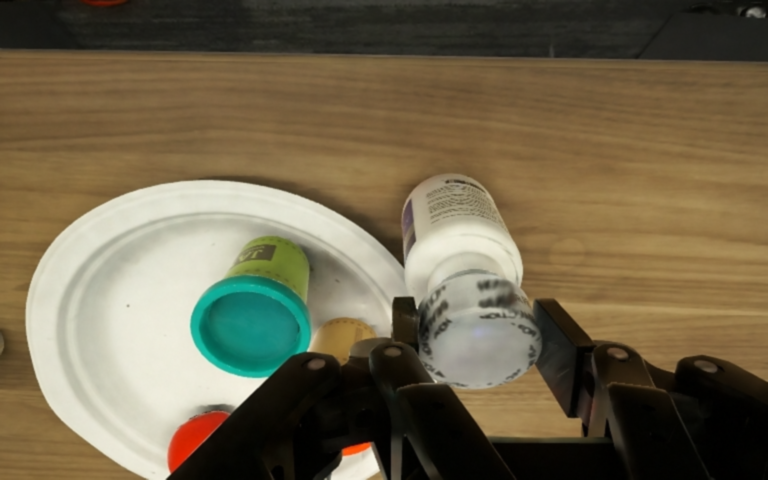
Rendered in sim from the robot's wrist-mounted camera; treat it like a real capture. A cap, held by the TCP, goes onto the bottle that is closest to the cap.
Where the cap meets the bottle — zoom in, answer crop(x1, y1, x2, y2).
crop(390, 240, 550, 400)
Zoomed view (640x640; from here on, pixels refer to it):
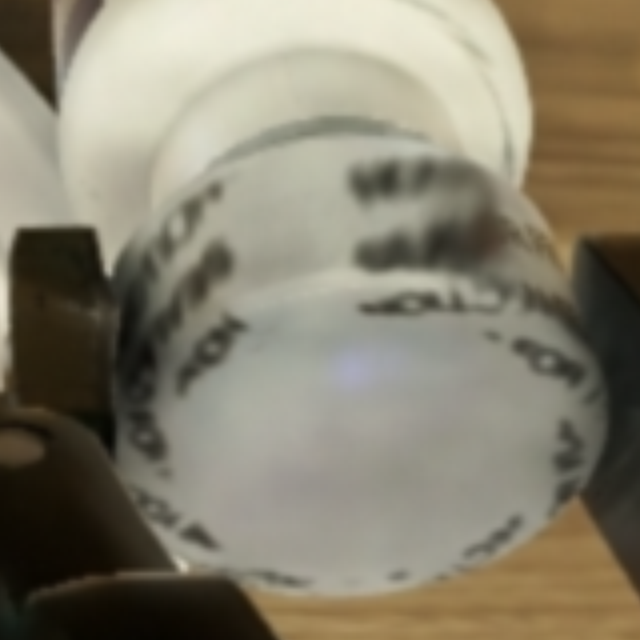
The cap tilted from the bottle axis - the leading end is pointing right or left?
Right
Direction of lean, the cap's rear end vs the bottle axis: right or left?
Left
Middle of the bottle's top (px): (327, 268)
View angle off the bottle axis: 35.2°
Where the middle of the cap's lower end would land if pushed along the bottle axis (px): (316, 249)
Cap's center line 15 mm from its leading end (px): (354, 428)
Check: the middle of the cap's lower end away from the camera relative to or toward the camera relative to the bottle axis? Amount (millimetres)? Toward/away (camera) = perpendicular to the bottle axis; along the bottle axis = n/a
Toward, 2.2 mm
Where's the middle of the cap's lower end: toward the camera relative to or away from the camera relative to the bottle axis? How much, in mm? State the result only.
Toward, 2.2 mm
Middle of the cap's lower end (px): (326, 289)
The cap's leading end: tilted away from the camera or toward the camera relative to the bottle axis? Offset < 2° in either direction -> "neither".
Toward
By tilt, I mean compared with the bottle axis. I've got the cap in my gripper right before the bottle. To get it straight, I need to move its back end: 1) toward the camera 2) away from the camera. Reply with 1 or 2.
1
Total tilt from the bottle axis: 11.8°
